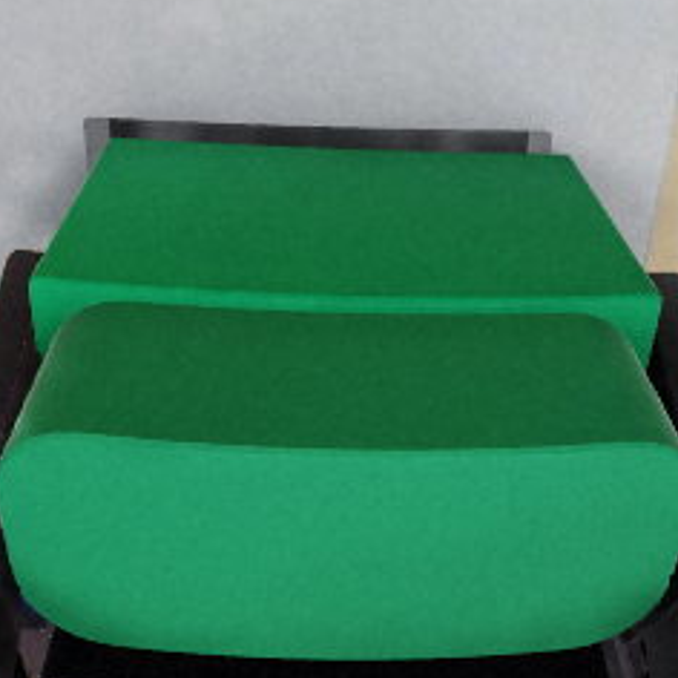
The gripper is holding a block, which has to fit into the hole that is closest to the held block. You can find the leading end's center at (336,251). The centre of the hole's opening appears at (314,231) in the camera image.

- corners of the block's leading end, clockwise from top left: (107,136), (572,153), (542,342), (118,330)
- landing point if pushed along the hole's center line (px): (336,226)
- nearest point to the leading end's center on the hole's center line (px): (313,256)
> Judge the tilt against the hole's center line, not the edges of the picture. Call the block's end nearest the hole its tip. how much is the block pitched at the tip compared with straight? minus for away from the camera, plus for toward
-5°
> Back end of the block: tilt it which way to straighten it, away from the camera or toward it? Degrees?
Away from the camera, 5°
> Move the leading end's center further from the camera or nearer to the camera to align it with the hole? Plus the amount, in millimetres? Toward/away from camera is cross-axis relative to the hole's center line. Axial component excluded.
1 mm further
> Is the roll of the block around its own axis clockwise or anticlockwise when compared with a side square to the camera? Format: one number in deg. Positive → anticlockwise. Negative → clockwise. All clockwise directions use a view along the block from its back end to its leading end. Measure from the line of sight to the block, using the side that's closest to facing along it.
-4
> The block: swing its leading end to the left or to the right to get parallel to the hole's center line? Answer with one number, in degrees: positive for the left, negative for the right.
-1
